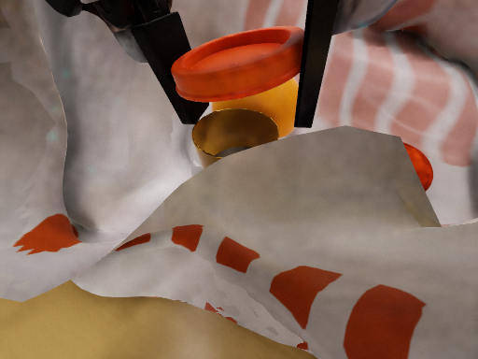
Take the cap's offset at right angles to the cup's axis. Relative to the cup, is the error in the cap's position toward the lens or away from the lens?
Away from the lens
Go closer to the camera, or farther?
Closer.
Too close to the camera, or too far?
Too far.
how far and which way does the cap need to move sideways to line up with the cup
2.4 mm left
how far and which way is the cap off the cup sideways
2.4 mm right
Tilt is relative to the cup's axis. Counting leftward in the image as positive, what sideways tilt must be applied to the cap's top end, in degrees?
-10°
